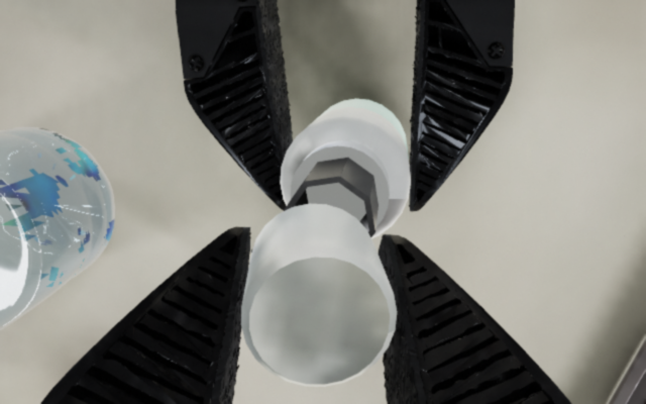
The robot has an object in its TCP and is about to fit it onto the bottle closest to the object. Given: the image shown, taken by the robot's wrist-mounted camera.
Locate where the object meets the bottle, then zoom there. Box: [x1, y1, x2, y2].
[190, 130, 420, 360]
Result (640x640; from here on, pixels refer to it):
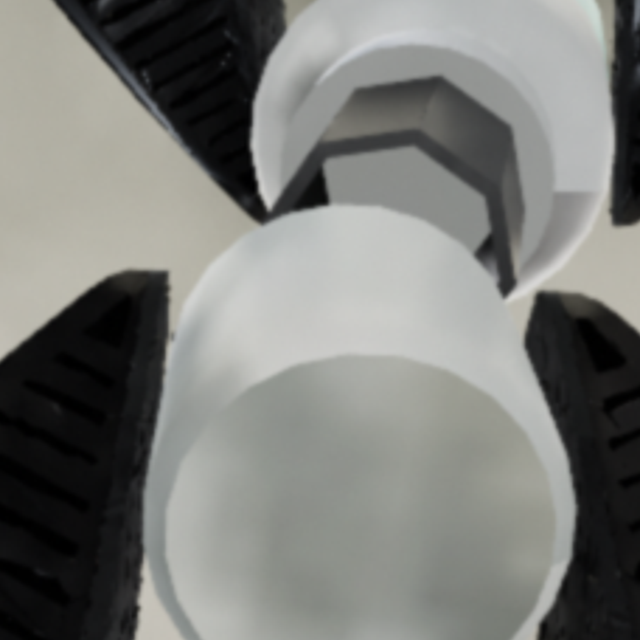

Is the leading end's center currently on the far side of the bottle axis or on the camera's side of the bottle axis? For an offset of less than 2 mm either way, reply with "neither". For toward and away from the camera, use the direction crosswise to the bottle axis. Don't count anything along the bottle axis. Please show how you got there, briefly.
Leading end at (345, 373), bottle at (387, 252)
Gap along the axis ≈ 12.5 mm
Pushed straight on, it lands at (365, 320)
Its miss has a component of 71.3 px away from the camera
Scale that way ≈ 11.32 px/mm
Offset = 71.3 / 11.32 = 6.3 mm
Final answer: far side

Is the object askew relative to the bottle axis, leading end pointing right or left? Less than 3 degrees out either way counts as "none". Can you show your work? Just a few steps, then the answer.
Leading end at (345, 373)
20 mm back along its center line: (357, 490)
If it were straight, that would be at (304, 483)
The difference has a component of 52.0 px right
At about 15.37 px/mm, that's 52.0 / 15.37 = 3.4 mm
Its tail end leans asin(3.4 / 20) = 10° that way, so its leading end points left
Final answer: left
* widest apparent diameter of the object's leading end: 352 px
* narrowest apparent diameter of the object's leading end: 327 px
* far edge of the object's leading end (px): (288, 525)
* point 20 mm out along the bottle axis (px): (356, 332)
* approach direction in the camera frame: [0.12, -0.25, 0.96]
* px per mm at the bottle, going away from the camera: 11.5
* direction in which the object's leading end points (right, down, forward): [-0.05, -0.28, 0.96]
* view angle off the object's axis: 22 degrees
